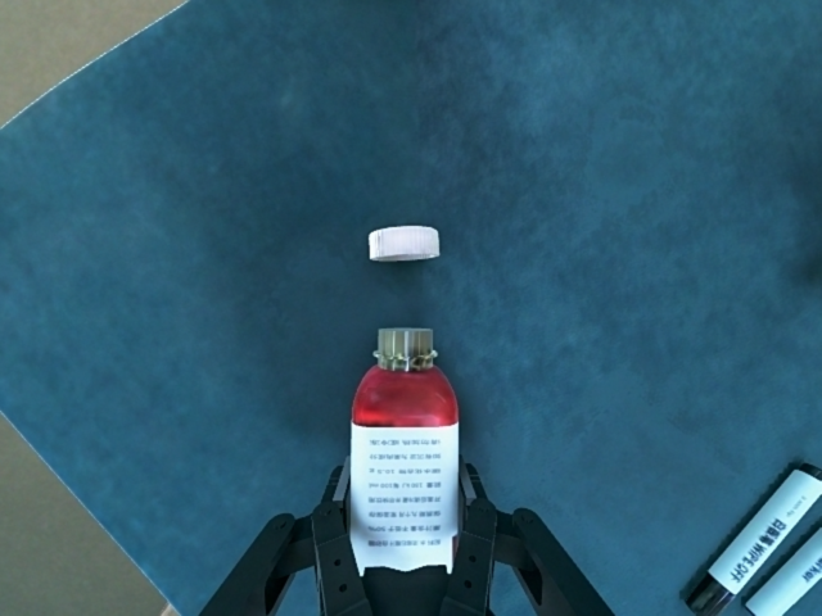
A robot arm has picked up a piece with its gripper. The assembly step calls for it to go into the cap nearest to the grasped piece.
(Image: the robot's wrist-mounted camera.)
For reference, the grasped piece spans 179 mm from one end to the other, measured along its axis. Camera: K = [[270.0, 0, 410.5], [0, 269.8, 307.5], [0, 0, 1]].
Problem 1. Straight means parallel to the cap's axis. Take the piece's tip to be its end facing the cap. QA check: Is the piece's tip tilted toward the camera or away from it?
The tip is tilted 7° away from the camera.

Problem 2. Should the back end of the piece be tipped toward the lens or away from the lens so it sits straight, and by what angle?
Away from the lens, 7°

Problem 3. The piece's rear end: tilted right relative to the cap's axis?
no

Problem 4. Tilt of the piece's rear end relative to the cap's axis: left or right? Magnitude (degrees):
4 deg left

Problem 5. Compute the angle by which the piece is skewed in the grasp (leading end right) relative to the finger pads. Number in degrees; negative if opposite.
0

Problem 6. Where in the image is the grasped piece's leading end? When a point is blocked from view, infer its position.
(405, 329)

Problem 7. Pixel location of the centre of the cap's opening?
(405, 257)

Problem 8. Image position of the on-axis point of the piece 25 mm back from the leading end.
(405, 370)

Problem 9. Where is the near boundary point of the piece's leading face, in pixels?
(405, 331)

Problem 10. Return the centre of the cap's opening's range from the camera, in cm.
15.9 cm

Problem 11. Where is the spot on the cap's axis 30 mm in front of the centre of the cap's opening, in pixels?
(408, 309)

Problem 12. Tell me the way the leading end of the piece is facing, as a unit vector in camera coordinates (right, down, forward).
[0.01, -1.00, 0.02]

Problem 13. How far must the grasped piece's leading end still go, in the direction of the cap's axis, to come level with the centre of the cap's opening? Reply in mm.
43 mm

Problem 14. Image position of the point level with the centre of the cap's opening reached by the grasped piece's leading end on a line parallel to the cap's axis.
(401, 258)

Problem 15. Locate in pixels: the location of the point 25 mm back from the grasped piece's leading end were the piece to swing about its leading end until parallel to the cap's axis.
(407, 369)

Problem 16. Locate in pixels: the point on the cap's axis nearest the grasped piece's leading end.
(409, 330)

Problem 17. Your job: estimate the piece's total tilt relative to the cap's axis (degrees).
8
